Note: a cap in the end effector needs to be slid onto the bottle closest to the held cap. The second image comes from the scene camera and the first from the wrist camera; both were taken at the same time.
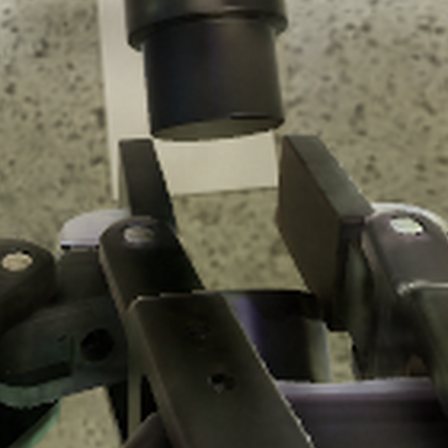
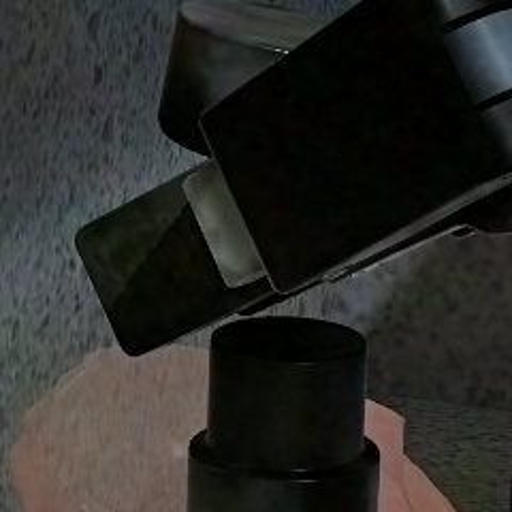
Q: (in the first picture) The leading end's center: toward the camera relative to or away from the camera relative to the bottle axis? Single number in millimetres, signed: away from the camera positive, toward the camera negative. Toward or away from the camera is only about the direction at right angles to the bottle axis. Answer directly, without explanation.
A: 7.4
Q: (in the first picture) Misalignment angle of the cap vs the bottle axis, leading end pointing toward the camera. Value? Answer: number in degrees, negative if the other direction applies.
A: -9.6
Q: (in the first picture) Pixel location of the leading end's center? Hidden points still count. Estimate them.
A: (236, 300)
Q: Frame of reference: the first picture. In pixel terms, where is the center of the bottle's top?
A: (216, 130)
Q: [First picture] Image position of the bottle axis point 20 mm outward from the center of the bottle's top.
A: (229, 243)
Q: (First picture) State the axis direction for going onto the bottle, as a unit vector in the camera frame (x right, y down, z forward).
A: [-0.07, -0.97, 0.24]
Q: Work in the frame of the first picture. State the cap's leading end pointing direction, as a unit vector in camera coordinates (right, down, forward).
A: [-0.02, -0.92, 0.39]
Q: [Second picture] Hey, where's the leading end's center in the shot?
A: (251, 144)
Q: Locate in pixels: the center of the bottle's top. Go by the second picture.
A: (289, 337)
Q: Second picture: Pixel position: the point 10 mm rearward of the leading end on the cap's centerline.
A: (264, 82)
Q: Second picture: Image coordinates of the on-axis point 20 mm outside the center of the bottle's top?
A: (294, 212)
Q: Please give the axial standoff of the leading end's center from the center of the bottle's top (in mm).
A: 30.0 mm
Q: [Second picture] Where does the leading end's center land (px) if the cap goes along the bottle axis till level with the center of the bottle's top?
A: (244, 331)
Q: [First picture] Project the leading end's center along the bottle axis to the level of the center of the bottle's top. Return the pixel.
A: (218, 136)
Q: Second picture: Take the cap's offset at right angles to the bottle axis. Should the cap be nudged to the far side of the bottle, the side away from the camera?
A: No
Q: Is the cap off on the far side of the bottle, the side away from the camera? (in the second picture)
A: Yes
